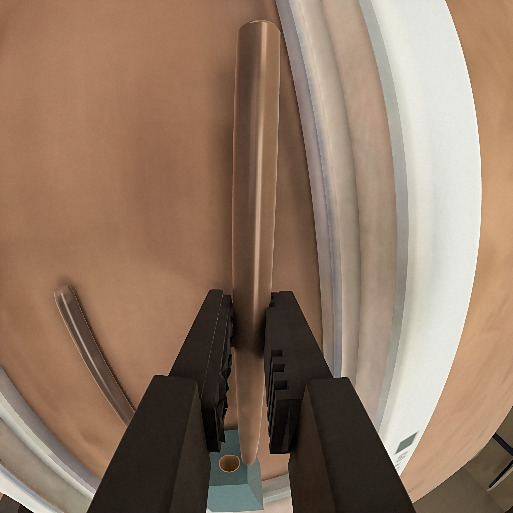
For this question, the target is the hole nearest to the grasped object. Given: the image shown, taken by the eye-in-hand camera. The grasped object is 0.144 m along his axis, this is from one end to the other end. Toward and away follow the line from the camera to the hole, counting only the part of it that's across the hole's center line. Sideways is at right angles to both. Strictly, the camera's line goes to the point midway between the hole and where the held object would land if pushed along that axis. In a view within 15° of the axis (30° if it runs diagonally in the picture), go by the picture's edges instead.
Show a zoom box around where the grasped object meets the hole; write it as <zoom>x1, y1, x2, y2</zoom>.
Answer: <zoom>210, 410, 310, 510</zoom>
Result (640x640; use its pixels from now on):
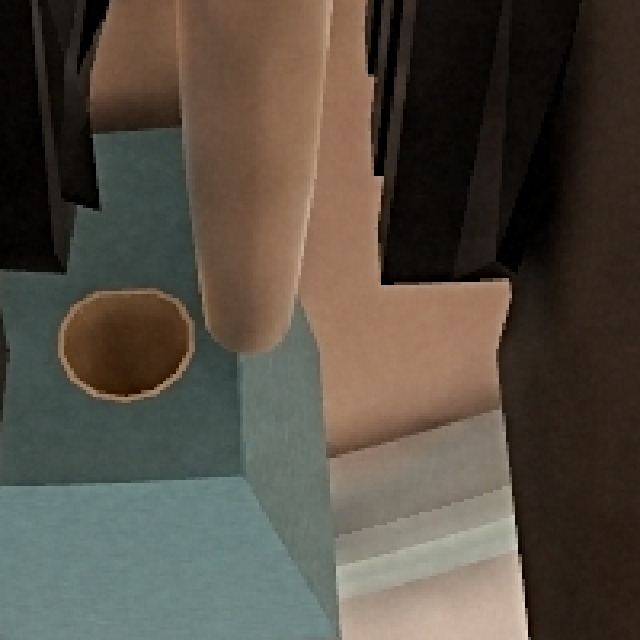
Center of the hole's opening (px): (124, 341)
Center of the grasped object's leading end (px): (247, 326)
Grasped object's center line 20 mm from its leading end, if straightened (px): (183, 182)
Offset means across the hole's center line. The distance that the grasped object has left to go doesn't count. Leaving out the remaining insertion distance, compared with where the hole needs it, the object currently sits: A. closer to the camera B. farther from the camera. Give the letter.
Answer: A
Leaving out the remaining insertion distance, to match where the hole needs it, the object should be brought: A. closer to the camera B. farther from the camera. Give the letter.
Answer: B
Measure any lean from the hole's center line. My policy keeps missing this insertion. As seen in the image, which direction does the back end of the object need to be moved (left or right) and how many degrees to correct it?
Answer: Left, 10 degrees
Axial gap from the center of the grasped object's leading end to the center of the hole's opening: 3.0 mm
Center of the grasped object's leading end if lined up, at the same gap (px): (113, 323)
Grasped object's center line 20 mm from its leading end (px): (249, 178)
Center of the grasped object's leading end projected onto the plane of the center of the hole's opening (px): (256, 345)
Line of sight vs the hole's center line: 30 deg
